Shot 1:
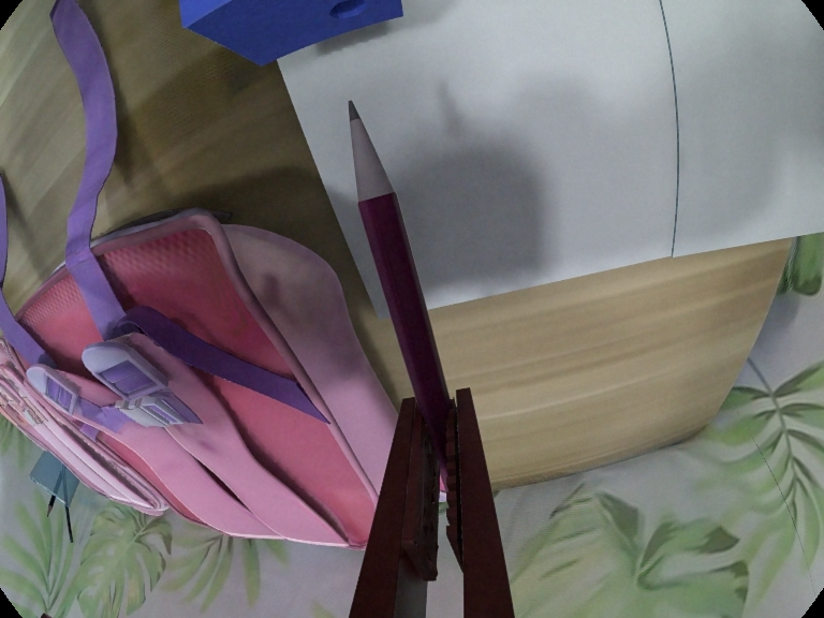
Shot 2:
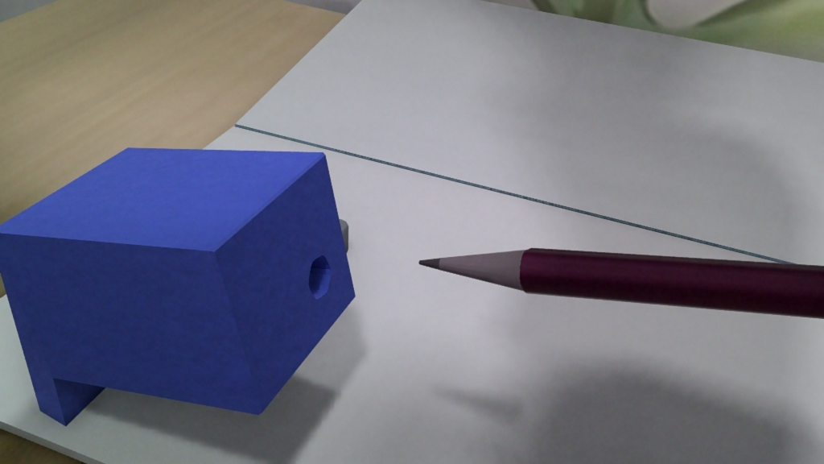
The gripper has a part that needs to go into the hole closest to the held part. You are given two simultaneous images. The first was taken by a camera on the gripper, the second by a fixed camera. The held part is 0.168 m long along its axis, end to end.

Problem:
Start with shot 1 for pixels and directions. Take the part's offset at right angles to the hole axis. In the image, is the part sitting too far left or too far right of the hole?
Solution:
Left
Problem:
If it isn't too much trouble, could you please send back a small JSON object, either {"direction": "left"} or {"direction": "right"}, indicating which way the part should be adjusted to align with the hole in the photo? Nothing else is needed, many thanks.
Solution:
{"direction": "right"}
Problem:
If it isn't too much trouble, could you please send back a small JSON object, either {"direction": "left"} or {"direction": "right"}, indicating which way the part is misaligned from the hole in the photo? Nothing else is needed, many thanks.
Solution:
{"direction": "left"}
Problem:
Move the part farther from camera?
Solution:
Yes
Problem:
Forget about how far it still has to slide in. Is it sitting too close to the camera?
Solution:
Yes
